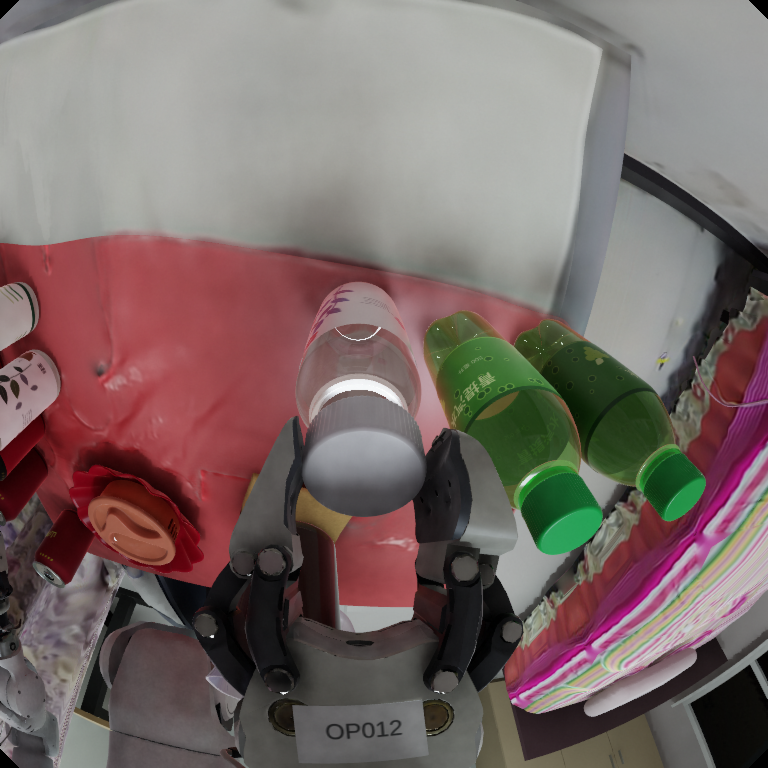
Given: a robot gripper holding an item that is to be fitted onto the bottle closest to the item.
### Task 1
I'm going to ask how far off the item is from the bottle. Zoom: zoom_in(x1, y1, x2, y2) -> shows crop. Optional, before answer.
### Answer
zoom_in(250, 310, 490, 550)
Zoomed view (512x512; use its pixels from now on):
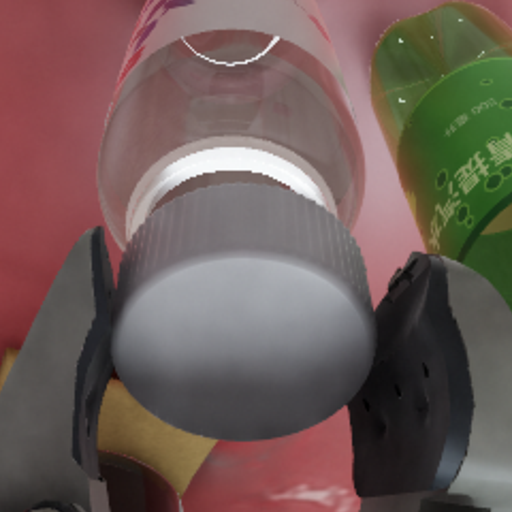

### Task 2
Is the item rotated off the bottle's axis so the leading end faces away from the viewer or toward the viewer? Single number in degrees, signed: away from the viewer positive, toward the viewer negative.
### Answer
-1.4

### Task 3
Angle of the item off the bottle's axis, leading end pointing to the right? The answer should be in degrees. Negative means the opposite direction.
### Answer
0.9

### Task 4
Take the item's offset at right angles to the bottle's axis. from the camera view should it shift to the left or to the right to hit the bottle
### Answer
to the left

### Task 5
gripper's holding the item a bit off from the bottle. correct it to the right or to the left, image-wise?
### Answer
to the left

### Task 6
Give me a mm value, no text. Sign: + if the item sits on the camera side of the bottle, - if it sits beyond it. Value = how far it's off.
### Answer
7

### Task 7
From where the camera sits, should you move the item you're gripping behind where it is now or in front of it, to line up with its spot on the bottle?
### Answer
Behind
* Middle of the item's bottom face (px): (242, 287)
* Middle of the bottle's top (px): (232, 250)
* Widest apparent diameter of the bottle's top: 210 px
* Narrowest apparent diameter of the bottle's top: 174 px
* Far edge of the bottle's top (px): (234, 330)
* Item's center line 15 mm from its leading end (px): (243, 347)
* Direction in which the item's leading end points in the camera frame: [-0.05, -0.48, 0.87]
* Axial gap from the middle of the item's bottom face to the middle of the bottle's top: 22 mm
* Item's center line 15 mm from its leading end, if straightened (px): (244, 345)
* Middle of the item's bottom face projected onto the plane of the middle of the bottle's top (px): (240, 220)
